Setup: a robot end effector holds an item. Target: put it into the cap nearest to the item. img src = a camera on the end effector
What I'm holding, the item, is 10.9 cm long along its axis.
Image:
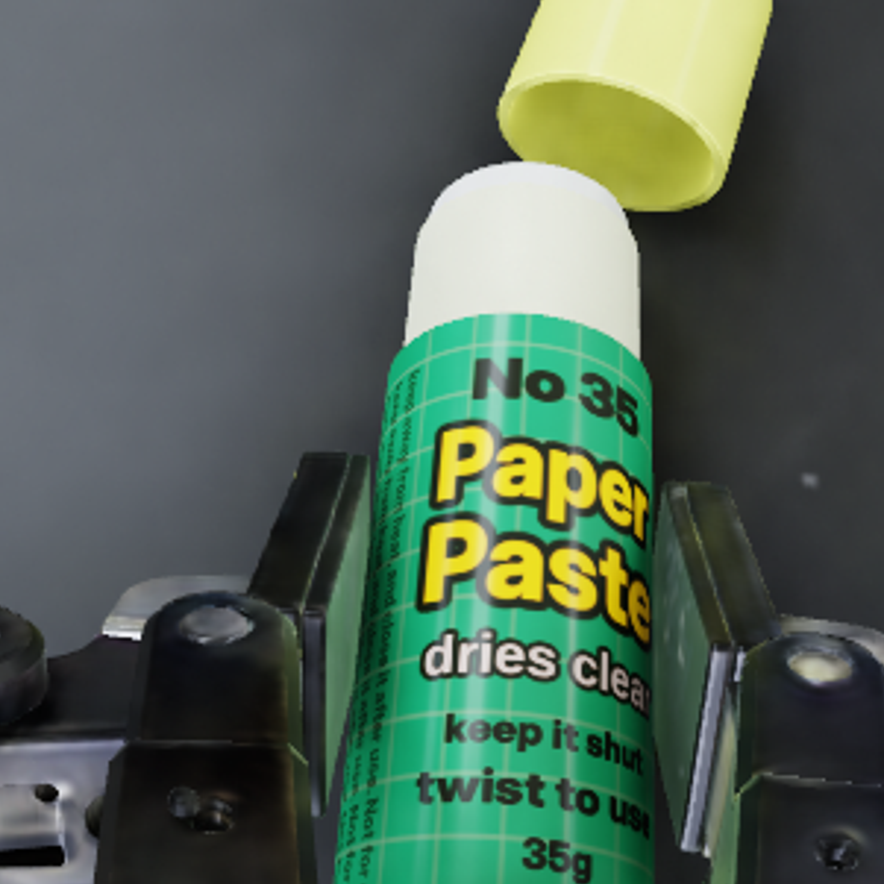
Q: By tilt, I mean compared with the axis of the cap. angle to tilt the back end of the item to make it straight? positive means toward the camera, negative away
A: -15°
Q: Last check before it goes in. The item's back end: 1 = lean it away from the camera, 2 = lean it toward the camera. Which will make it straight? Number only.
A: 1
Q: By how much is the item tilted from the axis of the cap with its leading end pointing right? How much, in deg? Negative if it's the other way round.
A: -13
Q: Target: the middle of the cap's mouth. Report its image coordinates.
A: (609, 147)
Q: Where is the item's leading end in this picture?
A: (528, 228)
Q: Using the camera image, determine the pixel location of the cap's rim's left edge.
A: (507, 110)
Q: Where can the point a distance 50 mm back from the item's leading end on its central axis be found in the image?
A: (508, 595)
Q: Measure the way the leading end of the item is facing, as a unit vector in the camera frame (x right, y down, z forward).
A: [0.03, -0.79, 0.62]
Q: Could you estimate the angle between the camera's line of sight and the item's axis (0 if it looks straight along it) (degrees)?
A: 49°
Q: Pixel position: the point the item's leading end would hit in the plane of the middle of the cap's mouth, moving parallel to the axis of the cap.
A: (563, 133)
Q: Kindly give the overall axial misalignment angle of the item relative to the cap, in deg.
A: 20°
